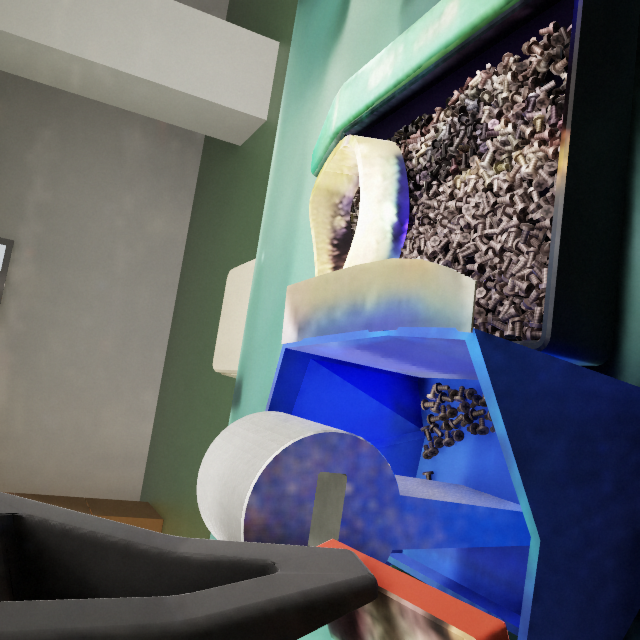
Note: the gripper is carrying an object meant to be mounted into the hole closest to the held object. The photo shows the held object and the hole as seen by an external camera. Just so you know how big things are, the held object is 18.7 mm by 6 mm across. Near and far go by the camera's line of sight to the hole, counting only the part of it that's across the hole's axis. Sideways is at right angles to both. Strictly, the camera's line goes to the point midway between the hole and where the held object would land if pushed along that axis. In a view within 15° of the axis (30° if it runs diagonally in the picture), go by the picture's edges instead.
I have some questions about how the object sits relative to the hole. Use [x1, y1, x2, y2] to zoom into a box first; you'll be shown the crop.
[170, 350, 460, 640]
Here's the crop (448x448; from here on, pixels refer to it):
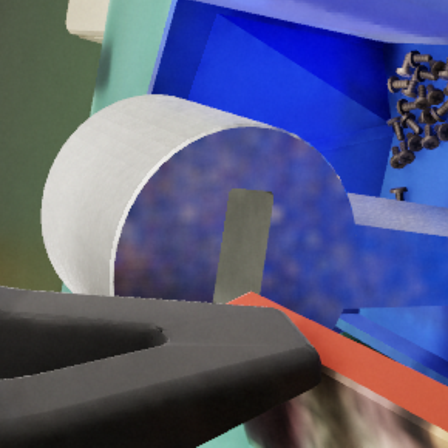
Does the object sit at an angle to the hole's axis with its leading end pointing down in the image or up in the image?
Down
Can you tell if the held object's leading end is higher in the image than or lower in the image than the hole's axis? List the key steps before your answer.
Leading end at (248, 366), hole at (241, 261)
Gap along the axis ≈ 8.3 mm
Pushed straight in, it lands at (222, 344)
Its miss has a component of 78.5 px down in the image
Scale that way ≈ 7.58 px/mm
Offset = 78.5 / 7.58 = 10.4 mm
So: Lower
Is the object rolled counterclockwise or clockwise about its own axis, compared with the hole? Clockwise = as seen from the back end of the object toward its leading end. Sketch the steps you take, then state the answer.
Across its leading end, its midline runs from (229, 376) to (267, 355)
Matched to the hole, that would run from (228, 366) to (268, 365)
So it's rolled about 24° counterclockwise
So: Counterclockwise
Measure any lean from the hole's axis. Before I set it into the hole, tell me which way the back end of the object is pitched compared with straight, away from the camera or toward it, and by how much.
Away from the camera by 2°
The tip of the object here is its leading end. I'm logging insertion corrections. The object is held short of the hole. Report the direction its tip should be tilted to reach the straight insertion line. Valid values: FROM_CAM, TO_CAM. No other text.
FROM_CAM
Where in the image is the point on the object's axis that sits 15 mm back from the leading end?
(313, 406)
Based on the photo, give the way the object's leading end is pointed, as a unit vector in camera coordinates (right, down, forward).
[-0.49, 0.06, 0.87]
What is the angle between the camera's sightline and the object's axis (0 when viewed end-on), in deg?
35
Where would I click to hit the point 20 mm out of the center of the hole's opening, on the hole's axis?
(313, 305)
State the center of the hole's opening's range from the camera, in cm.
14.2 cm
